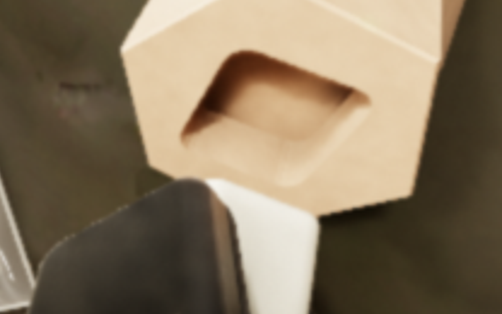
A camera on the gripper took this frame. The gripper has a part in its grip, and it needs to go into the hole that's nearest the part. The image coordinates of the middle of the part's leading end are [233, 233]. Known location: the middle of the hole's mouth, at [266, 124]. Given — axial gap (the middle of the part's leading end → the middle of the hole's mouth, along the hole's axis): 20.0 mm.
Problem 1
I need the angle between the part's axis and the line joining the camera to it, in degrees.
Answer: 49 deg
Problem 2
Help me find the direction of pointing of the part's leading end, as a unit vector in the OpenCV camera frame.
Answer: [0.32, -0.66, 0.68]
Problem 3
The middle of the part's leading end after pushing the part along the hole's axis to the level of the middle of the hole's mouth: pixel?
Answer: [265, 124]
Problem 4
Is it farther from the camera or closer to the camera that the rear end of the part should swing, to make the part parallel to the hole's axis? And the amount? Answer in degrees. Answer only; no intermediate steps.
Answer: Farther, 6 deg
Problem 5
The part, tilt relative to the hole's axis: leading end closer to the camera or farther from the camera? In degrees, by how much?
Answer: Farther, 6 deg
